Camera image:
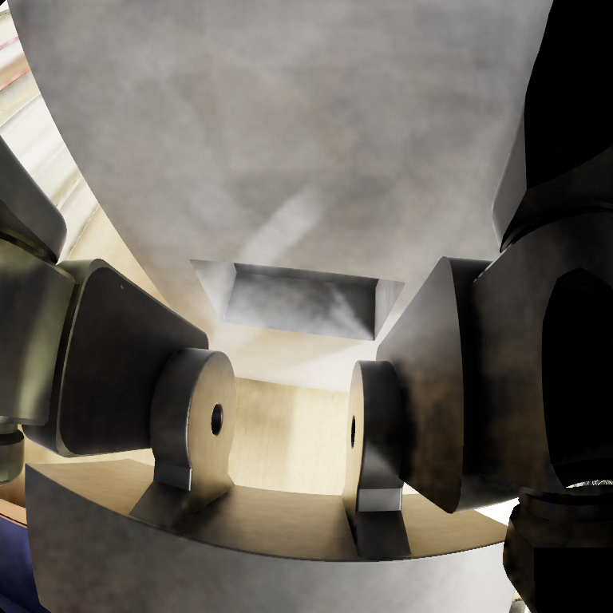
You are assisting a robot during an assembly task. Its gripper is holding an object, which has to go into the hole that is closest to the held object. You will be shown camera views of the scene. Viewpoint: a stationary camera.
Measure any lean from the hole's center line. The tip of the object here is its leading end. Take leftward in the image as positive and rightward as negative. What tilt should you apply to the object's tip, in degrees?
-4°
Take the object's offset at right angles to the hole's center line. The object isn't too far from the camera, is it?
No, it isn't.
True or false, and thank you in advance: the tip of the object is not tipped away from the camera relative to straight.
True
